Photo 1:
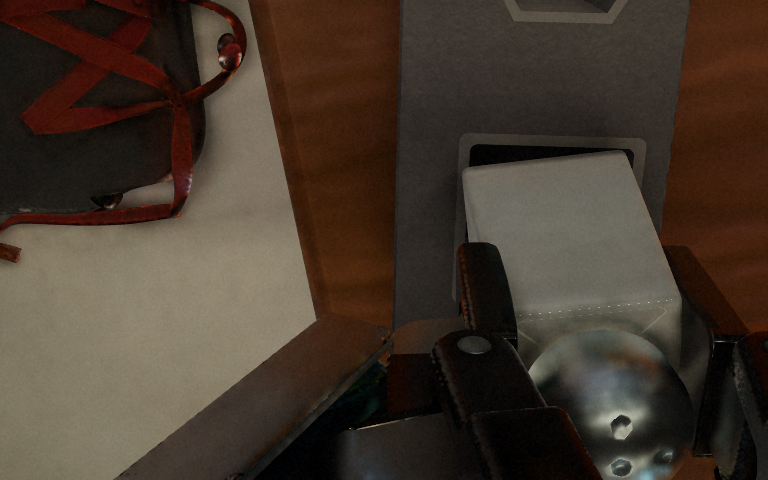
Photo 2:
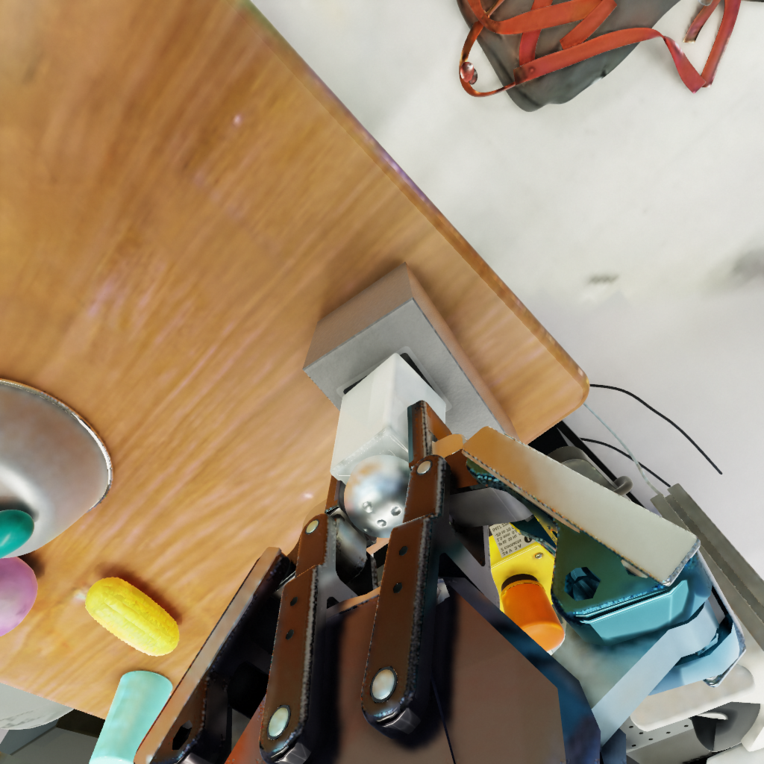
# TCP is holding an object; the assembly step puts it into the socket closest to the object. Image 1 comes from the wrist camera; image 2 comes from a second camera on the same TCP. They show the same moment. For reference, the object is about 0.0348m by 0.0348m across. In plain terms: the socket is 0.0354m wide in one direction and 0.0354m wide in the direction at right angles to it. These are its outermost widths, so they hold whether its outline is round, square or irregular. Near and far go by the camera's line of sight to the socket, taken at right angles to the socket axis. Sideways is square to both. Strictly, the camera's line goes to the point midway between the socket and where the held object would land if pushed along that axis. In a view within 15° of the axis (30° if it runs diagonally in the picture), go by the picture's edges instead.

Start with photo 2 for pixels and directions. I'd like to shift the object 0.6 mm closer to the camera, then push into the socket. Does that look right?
No. That move goes the wrong way. Tilt the object's rear end 4.4 degrees right and 4.6 degrees farther from the camera, pivoting on its leading end. Turn it 8.6 degrees clockwise, as seen from its rear end. Shift the object 0.6 mm farther from the camera. Then slide it straight in.
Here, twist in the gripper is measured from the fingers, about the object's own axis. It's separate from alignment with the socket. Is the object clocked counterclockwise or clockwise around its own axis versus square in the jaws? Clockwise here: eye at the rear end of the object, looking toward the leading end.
counterclockwise
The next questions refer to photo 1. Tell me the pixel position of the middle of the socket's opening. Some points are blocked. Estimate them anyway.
[545, 223]
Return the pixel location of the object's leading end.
[546, 229]
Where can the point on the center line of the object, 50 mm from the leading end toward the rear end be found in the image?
[585, 355]
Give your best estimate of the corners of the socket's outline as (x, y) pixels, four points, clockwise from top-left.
[470, 143], [634, 149], [617, 299], [462, 293]
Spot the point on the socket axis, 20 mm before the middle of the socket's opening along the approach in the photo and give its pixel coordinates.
[557, 255]
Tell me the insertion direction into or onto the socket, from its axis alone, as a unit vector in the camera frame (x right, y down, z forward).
[0.05, -0.34, 0.94]
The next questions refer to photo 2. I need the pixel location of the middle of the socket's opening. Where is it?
[394, 398]
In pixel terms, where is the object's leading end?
[393, 400]
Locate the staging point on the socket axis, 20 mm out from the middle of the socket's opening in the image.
[396, 423]
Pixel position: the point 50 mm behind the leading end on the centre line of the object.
[387, 464]
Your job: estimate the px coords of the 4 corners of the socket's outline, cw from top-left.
[341, 391], [405, 351], [446, 406], [385, 441]
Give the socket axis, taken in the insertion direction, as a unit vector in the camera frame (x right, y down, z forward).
[-0.01, -0.50, 0.87]
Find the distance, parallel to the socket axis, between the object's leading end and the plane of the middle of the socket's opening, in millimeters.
2.0 mm
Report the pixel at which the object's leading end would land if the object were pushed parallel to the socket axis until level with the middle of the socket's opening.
[393, 397]
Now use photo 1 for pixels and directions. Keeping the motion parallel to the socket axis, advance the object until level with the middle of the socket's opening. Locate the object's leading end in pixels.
[545, 227]
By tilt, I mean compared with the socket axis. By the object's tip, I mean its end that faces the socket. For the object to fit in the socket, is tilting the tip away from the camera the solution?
Yes
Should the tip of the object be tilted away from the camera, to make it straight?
Yes
